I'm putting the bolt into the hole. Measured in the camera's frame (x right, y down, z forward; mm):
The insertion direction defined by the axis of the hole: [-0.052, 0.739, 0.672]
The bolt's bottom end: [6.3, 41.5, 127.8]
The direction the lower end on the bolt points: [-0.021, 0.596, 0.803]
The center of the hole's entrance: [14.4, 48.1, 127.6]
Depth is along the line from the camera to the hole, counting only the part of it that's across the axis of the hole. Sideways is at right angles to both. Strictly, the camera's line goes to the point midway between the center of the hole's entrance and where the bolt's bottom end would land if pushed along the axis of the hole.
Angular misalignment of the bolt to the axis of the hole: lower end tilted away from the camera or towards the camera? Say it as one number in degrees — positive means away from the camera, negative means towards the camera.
+11

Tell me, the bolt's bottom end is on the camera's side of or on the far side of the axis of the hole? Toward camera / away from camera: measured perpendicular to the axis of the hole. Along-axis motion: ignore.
Far side

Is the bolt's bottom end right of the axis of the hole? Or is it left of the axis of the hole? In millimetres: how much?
Left, 9.3 mm
